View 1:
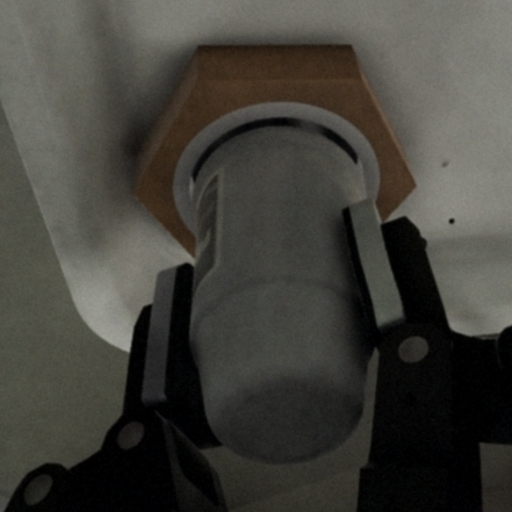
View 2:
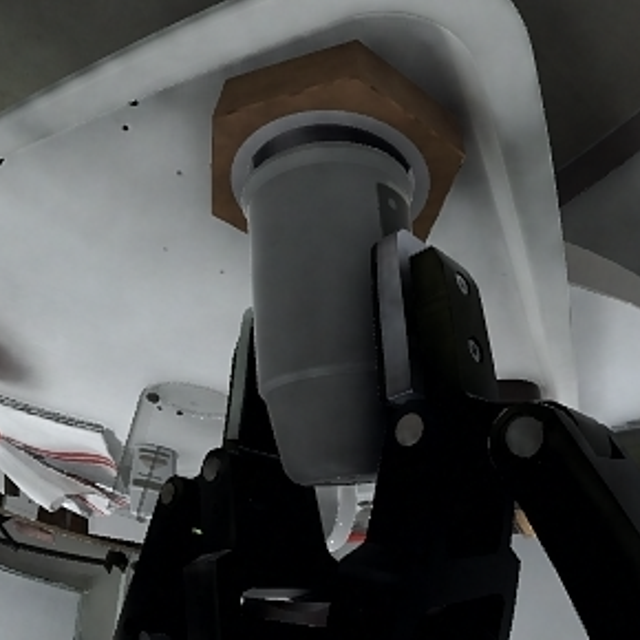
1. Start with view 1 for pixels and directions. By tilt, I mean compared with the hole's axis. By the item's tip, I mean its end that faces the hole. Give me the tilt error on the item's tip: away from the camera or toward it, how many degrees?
Away from the camera, 9°

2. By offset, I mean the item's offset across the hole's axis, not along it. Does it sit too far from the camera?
Yes.

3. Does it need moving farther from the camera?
No.

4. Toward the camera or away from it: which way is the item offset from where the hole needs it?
Away

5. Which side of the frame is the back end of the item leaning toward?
Left
